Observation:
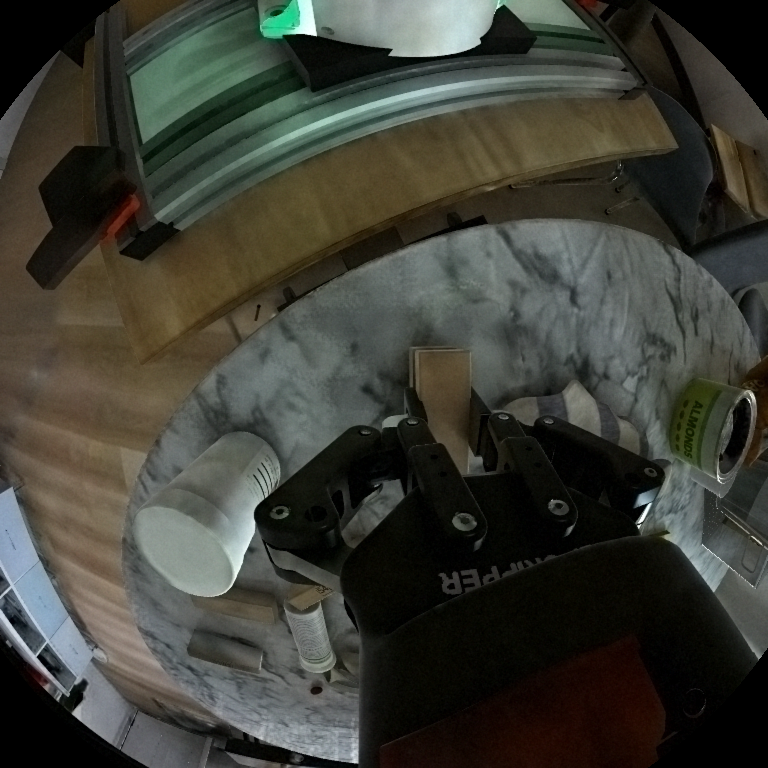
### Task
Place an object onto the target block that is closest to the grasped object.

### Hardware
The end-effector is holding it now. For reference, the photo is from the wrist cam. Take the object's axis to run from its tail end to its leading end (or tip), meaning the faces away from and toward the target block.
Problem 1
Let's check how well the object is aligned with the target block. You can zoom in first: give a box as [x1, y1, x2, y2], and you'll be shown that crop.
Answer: [320, 270, 580, 530]
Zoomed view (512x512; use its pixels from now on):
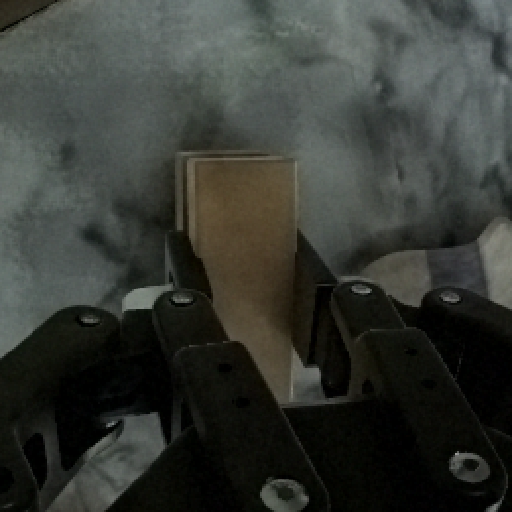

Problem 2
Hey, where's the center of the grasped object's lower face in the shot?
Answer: (236, 300)

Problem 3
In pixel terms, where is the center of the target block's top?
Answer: (227, 286)

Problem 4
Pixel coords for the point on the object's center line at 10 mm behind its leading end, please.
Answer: (243, 311)

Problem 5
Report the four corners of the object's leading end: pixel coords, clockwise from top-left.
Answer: (186, 158), (282, 155), (276, 424), (189, 431)

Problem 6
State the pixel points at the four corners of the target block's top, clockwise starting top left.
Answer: (182, 153), (272, 151), (265, 401), (183, 408)

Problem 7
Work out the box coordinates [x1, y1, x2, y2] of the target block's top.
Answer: [182, 151, 272, 408]

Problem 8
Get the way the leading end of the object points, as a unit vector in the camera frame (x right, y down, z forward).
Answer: [-0.03, -0.15, 0.99]

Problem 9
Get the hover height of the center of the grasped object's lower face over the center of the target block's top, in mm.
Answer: 12.2 mm

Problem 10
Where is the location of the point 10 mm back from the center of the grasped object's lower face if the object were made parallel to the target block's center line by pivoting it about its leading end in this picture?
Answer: (245, 312)

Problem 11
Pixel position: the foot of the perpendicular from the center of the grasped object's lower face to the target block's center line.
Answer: (237, 299)

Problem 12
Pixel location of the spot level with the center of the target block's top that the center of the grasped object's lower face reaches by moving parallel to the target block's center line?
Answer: (226, 287)

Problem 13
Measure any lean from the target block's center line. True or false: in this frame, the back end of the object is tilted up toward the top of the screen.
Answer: True

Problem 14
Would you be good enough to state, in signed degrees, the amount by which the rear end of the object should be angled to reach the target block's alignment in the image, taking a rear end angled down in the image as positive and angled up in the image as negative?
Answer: +2°

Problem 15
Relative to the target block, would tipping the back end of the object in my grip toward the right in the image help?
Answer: Yes

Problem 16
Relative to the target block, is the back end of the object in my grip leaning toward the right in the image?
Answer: No
